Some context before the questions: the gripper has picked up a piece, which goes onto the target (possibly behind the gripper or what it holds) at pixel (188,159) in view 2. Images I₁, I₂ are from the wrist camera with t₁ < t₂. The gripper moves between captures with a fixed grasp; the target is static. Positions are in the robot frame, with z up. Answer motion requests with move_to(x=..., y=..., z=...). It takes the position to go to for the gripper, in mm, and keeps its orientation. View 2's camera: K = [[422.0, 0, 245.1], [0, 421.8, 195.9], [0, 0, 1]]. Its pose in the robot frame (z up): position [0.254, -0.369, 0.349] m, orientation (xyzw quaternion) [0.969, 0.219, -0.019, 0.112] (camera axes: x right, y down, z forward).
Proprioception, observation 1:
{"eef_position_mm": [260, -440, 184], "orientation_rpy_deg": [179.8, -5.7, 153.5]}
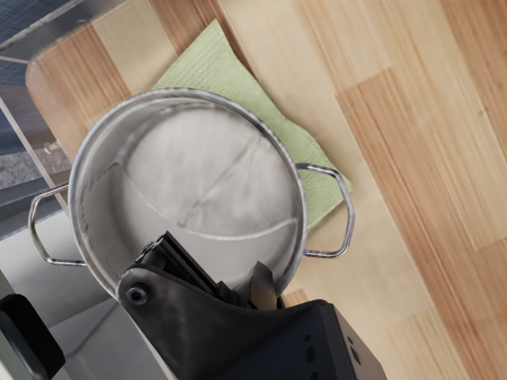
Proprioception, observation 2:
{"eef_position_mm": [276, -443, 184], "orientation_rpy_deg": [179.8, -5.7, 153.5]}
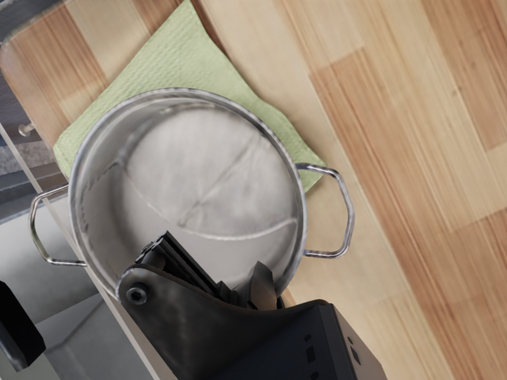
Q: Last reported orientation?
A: [179.8, -5.7, 153.5]

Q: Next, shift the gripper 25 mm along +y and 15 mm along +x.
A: move_to(x=291, y=-418, z=184)
